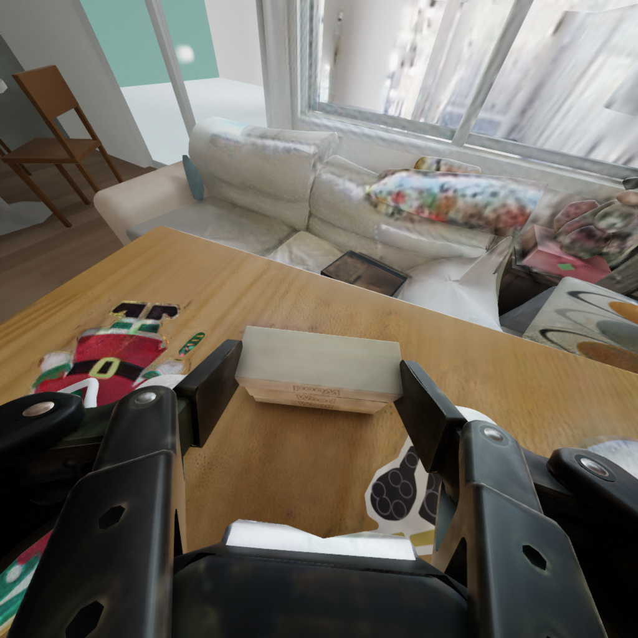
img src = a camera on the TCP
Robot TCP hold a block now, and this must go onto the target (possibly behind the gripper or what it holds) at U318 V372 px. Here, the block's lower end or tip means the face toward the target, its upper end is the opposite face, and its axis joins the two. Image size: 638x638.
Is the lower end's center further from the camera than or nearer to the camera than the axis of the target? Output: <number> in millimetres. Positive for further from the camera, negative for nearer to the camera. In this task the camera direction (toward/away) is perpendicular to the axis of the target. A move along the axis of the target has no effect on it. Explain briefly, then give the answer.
Lower end at (318, 369), target at (318, 372)
Gap along the axis ≈ 10.0 mm
Pushed straight on, it lands at (317, 376)
Its miss has a component of 4.0 px nearer to the camera
Scale that way ≈ 1.74 px/mm
Offset = 4.0 / 1.74 = 2.3 mm
Final answer: -2.3
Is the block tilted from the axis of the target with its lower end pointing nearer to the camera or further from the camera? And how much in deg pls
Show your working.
If it were straight, the block would be seen about 24° from end-on
It's seen about 20° from end-on
Its upper end leans 24 - 20 = 4° nearer to the camera, so its lower end points further from the camera
Final answer: 4° further
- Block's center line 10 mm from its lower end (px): (320, 361)
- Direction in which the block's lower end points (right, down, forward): [-0.07, 0.54, 0.84]
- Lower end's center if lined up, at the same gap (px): (319, 365)
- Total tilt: 4°
